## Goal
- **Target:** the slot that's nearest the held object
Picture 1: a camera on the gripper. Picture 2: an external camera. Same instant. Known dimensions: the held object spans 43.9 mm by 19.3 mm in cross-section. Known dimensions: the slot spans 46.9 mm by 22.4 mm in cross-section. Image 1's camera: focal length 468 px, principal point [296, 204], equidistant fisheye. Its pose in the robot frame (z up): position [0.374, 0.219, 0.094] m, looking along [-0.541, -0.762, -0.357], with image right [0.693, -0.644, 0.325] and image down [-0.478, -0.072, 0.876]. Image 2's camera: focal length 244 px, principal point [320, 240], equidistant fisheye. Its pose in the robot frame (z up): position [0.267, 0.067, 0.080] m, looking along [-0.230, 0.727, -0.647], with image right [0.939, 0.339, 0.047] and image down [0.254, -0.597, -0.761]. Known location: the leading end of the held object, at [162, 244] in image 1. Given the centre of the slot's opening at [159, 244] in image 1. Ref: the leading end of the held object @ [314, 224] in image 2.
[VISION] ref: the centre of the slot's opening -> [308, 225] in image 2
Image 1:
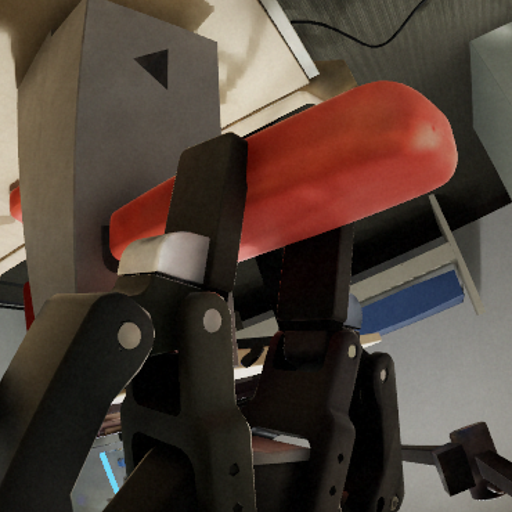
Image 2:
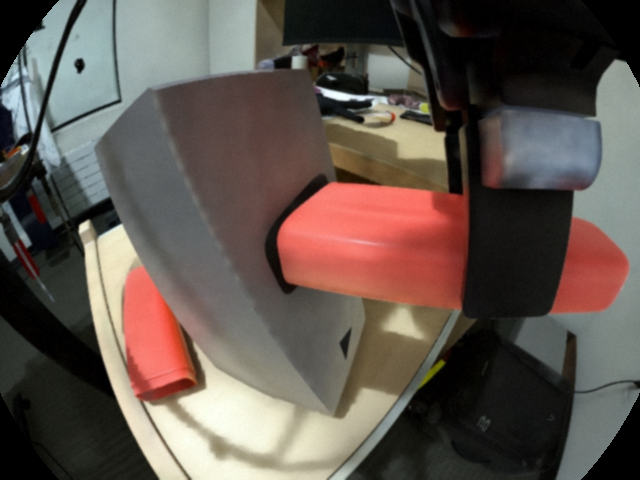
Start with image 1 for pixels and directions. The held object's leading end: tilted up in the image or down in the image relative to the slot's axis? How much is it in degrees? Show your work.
Leading end at [162, 244]
50 mm back along its center line: [261, 200]
If it were straight, that would be at [261, 221]
The difference has a component of 20.3 px up in the image
At about 3.55 px/mm, that's 20.3 / 3.55 = 5.7 mm
Its rear end leans asin(5.7 / 50) = 7° that way, so its leading end points down in the image
Answer: down, 7°
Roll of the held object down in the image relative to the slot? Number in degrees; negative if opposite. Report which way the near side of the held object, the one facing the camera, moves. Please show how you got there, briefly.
Across its leading end, its midline runs from [162, 218] to [162, 270]
Matched to the slot, that would run from [159, 218] to [165, 270]
So it's rolled about 8° up in the image
Answer: -8
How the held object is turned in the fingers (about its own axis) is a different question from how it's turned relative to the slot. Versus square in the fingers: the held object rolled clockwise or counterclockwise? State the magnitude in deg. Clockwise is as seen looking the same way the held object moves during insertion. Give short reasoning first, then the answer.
Across its leading end, its midline runs from [162, 218] to [162, 270]
Square in the fingers, that would run from [165, 219] to [159, 269]
So it's rolled about 7° counterclockwise
Answer: counterclockwise, 7°
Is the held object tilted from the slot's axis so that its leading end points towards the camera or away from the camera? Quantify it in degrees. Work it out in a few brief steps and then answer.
Leading end at [162, 244]
50 mm back along its center line: [261, 200]
If it were straight, that would be at [261, 221]
The difference has a component of 5.2 px away from the camera
At about 2.42 px/mm, that's 5.2 / 2.42 = 2.1 mm
Its rear end leans asin(2.1 / 50) = 2° that way, so its leading end points towards the camera
Answer: towards, 2°
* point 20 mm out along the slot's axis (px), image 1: [192, 236]
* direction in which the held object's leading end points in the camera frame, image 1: [-0.75, 0.30, 0.58]
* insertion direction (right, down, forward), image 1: [-0.76, 0.19, 0.62]
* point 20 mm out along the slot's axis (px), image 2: [369, 224]
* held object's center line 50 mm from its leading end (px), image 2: [476, 243]
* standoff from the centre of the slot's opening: 2.0 mm
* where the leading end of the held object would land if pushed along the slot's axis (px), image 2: [308, 224]
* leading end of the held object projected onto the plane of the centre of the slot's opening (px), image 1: [159, 244]
